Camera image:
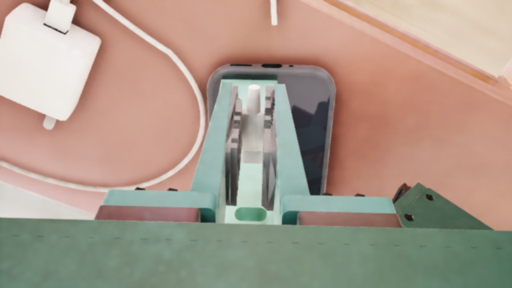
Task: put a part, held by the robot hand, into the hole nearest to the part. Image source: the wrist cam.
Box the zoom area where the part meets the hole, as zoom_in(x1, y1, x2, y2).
zoom_in(160, 80, 340, 260)
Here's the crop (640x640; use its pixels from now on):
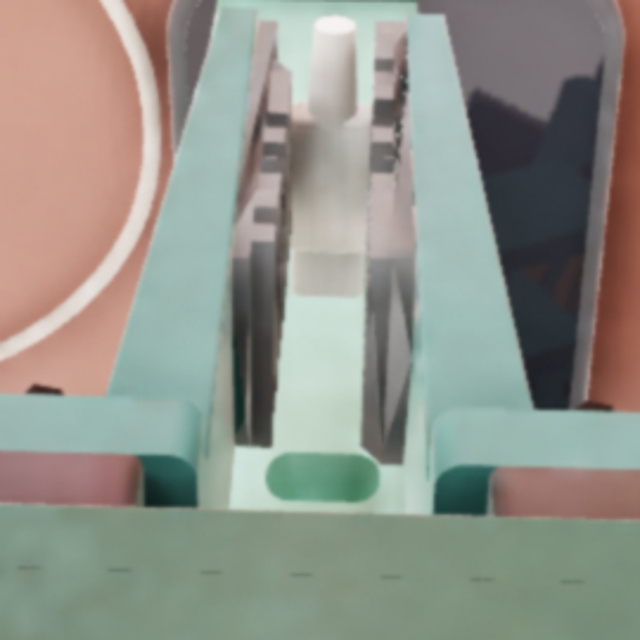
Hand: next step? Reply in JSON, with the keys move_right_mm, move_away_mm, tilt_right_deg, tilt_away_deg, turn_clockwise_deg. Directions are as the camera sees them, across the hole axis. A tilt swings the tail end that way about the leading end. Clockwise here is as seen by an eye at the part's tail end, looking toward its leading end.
{"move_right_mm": -0.4, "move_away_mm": -8.5, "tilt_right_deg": -1, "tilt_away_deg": -3, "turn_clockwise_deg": 0}
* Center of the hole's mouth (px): [322, 476]
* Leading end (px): [326, 292]
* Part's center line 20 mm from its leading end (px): [331, 142]
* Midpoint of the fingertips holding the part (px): [329, 115]
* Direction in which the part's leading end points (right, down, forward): [-0.03, 0.85, 0.53]
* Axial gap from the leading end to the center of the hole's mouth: 21 mm
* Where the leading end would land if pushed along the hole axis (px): [326, 429]
